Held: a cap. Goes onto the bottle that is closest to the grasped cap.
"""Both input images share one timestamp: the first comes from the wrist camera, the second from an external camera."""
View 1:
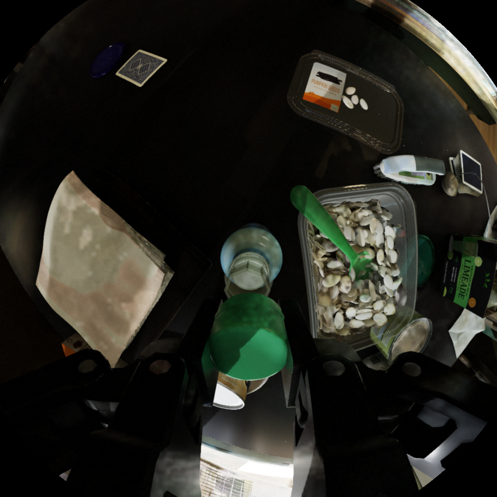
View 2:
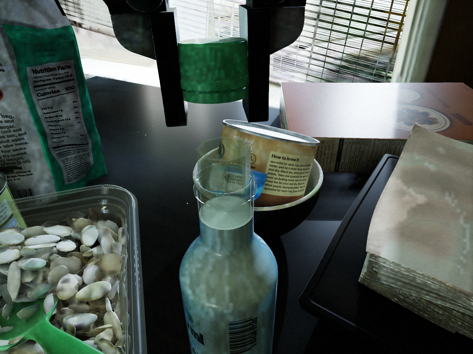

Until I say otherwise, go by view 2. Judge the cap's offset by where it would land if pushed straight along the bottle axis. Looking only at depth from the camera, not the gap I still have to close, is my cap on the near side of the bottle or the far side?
It's on the far side.

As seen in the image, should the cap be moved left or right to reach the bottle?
Right

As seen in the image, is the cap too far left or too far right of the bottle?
Too far left

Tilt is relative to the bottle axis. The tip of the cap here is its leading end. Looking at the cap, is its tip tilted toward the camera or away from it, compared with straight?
toward

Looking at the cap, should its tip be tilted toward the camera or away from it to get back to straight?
away

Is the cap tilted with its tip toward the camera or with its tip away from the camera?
It's tilted 6° with its tip toward the camera.
